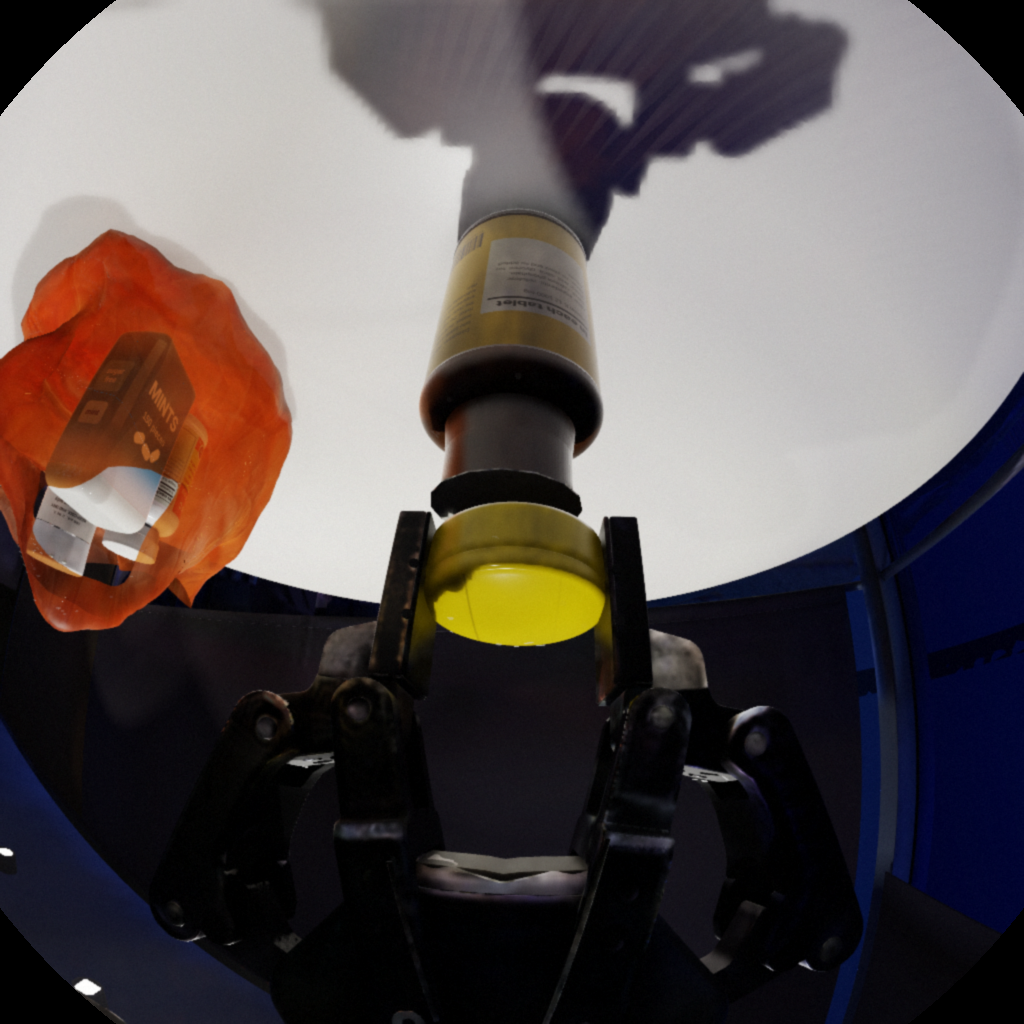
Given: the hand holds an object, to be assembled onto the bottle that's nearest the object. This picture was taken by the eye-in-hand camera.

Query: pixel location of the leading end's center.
(516, 557)

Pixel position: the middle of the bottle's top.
(505, 509)

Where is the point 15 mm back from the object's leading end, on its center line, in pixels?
(513, 615)

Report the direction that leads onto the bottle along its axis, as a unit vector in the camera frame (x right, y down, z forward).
[0.04, -0.90, 0.43]

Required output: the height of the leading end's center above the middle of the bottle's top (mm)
12 mm

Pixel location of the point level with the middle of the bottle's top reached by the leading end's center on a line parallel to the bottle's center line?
(518, 510)

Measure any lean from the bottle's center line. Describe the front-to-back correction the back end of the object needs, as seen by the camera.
Leaning away from the camera

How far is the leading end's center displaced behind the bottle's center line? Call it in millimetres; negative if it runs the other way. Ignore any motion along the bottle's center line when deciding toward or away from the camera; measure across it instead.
0
